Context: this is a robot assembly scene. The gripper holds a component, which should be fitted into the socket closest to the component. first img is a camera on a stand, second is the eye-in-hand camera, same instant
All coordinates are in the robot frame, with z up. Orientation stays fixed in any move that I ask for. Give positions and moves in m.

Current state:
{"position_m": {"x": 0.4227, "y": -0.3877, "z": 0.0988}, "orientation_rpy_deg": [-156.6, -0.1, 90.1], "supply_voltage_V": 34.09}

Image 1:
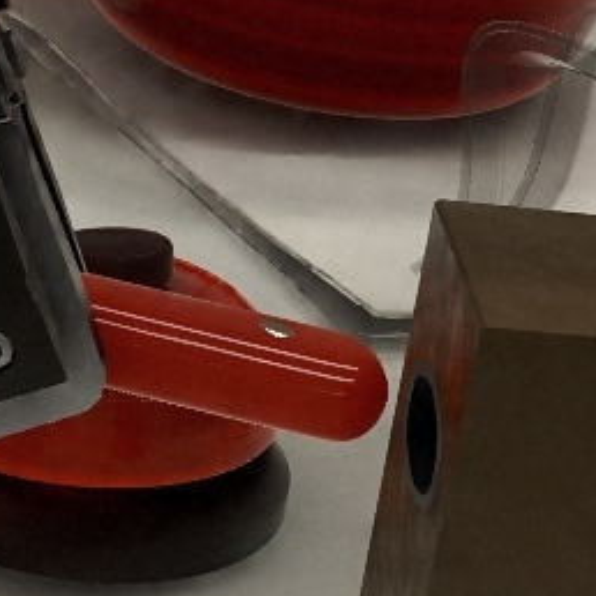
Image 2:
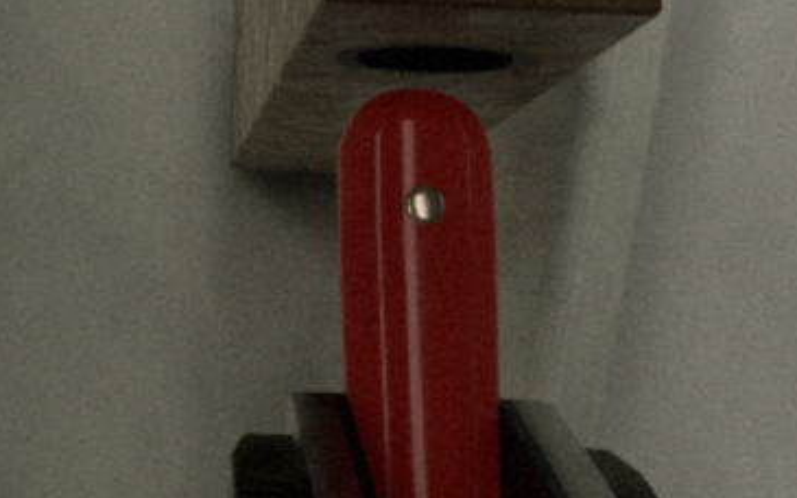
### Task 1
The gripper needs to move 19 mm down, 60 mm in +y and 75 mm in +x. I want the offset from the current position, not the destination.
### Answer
{"x": 0.0750, "y": 0.0600, "z": -0.0190}
